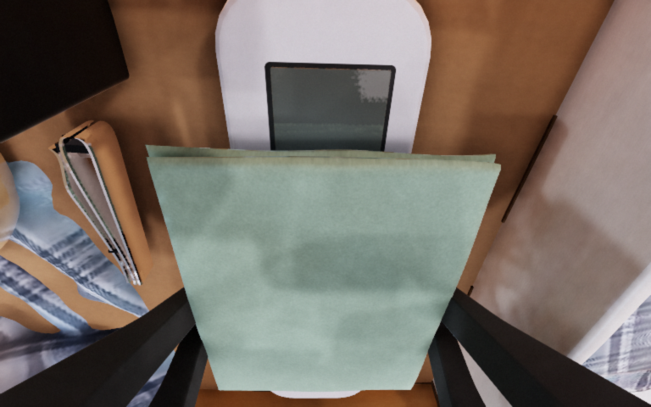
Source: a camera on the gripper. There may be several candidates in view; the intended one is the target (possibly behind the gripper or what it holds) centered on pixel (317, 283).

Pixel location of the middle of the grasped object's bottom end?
[319, 293]
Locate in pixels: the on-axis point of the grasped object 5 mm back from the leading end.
[319, 307]
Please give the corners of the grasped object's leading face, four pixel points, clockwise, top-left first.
[151, 142], [492, 150], [409, 373], [223, 373]
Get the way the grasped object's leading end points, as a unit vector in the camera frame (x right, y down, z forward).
[-0.01, -0.60, 0.80]
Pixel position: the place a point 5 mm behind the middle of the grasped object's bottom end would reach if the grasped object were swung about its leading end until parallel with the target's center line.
[319, 307]
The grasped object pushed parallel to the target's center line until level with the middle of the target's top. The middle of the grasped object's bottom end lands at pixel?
[319, 289]
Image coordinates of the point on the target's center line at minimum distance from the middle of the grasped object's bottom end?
[317, 287]
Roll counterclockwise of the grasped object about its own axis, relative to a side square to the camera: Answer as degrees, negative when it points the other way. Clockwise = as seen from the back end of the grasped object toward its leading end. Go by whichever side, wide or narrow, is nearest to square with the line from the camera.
-1.2
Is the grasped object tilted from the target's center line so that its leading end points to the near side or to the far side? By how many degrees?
Near side, 1.4 degrees
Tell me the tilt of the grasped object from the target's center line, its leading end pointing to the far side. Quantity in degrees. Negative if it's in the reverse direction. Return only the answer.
-1.4
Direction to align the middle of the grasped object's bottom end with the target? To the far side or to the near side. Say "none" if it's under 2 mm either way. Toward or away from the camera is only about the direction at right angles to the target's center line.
Near side
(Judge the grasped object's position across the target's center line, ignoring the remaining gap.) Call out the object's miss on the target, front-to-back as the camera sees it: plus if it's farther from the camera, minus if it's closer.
+3 mm
